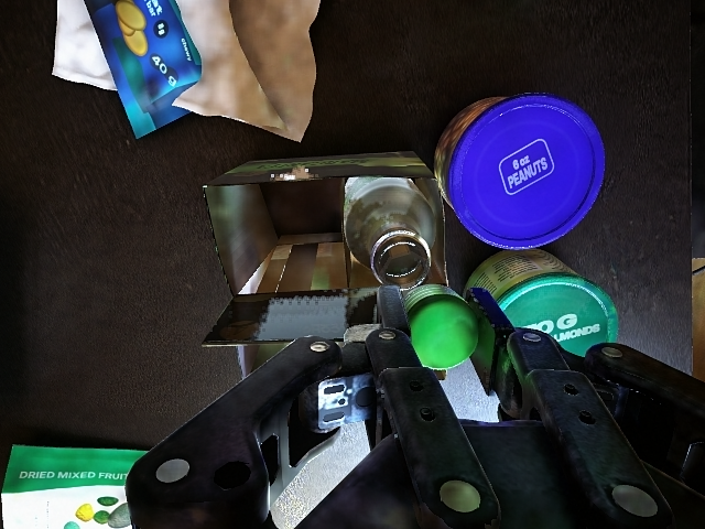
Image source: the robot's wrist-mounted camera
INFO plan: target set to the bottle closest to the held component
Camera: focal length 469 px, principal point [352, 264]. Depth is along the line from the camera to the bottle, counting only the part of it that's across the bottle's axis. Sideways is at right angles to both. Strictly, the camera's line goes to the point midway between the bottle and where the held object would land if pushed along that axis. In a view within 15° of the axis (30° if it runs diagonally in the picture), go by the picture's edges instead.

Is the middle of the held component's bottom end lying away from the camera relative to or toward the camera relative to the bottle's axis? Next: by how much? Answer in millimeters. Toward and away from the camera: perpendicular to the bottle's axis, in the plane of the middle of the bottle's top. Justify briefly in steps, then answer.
Leading end at [431, 319], bottle at [406, 276]
Gap along the axis ≈ 16.4 mm
Pushed straight on, it lands at [424, 300]
Its miss has a component of 28.9 px away from the camera
Scale that way ≈ 2.37 px/mm
Offset = 28.9 / 2.37 = 12.2 mm
Answer: Away, 12.2 mm

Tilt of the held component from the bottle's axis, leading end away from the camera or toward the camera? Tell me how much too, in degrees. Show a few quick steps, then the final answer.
Leading end at [431, 319]
10 mm back along its center line: [436, 326]
If it were straight, that would be at [436, 332]
The difference has a component of 5.4 px toward the camera
At about 2.62 px/mm, that's 5.4 / 2.62 = 2.1 mm
Its back end leans asin(2.1 / 10) = 12° that way, so its leading end points away from the camera
Answer: Away, 12°

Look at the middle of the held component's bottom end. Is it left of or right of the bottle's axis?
Right

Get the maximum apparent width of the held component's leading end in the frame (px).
72 px

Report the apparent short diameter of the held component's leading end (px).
69 px

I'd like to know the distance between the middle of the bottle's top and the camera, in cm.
18.1 cm

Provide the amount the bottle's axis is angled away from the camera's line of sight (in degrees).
22°

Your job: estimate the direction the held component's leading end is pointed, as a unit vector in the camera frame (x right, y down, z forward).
[-0.01, -0.13, 0.99]

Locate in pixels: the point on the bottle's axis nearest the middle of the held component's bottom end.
[411, 293]
